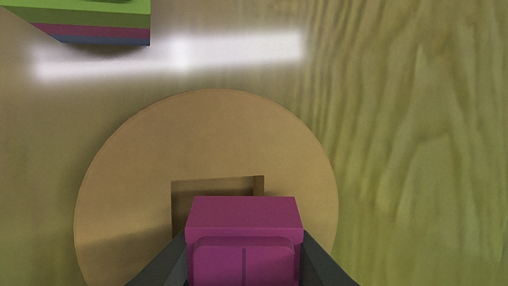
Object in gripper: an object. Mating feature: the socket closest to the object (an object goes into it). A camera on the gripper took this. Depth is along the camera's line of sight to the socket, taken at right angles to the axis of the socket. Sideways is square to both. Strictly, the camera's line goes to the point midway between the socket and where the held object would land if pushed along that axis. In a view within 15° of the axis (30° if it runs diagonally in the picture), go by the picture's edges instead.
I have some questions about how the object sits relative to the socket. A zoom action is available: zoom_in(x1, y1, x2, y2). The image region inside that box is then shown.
zoom_in(110, 36, 360, 286)
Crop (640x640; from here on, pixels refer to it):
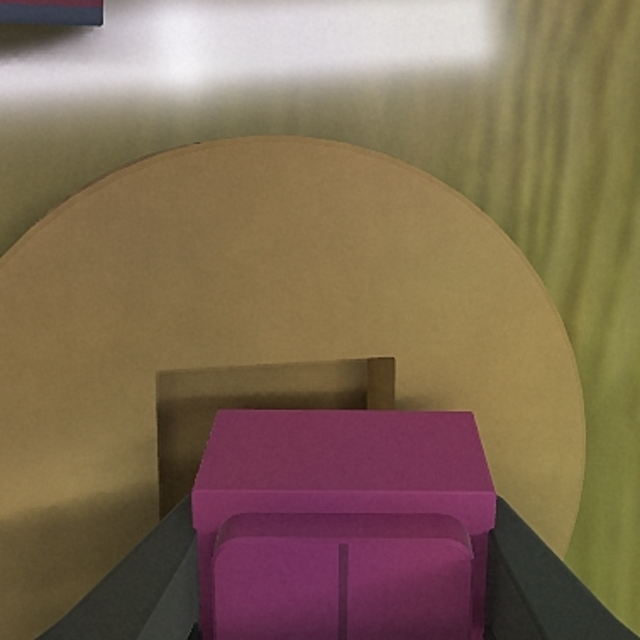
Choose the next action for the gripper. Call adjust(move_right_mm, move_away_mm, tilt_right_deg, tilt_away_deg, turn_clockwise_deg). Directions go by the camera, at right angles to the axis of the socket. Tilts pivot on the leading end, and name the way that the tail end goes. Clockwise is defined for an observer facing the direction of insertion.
adjust(-4.3, -5.7, 18, -2, 1)
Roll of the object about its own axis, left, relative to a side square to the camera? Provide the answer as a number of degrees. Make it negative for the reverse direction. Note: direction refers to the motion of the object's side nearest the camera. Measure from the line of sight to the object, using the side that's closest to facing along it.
0
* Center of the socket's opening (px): [280, 480]
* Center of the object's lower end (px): [344, 523]
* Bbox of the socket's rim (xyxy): [155, 356, 395, 608]
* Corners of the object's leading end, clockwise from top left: [216, 409], [474, 411], [462, 627], [224, 626]
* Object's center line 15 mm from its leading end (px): [343, 596]
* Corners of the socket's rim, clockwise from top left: [155, 370], [395, 356], [394, 579], [162, 608]
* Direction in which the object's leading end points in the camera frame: [-0.02, -0.30, 0.95]
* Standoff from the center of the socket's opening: 9.6 mm
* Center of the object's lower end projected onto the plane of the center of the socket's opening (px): [327, 496]
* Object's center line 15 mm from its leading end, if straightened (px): [377, 573]
